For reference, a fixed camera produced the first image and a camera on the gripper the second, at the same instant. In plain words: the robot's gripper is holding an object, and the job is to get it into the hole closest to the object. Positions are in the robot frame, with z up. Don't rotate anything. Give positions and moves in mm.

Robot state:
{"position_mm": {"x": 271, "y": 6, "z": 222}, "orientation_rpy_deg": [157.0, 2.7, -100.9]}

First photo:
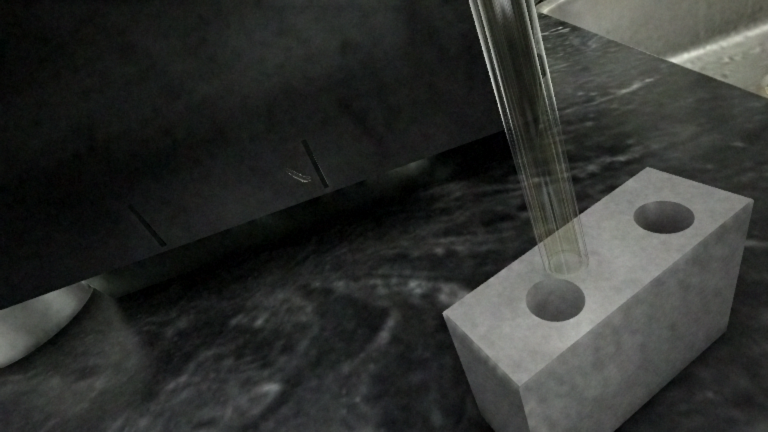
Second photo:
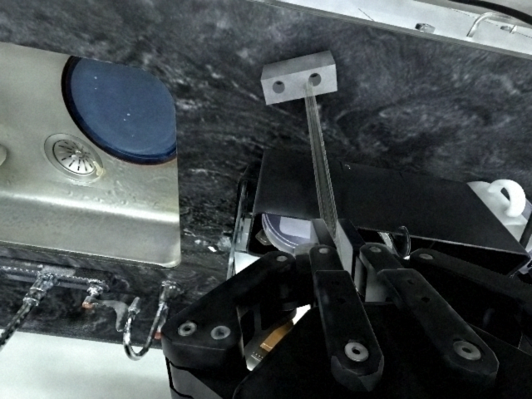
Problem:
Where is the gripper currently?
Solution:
{"x": 271, "y": 6, "z": 222}

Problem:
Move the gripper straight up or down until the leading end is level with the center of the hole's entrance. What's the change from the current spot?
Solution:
{"x": 0, "y": 0, "z": -4}

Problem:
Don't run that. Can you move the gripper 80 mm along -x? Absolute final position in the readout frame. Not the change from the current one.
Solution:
{"x": 191, "y": 6, "z": 222}
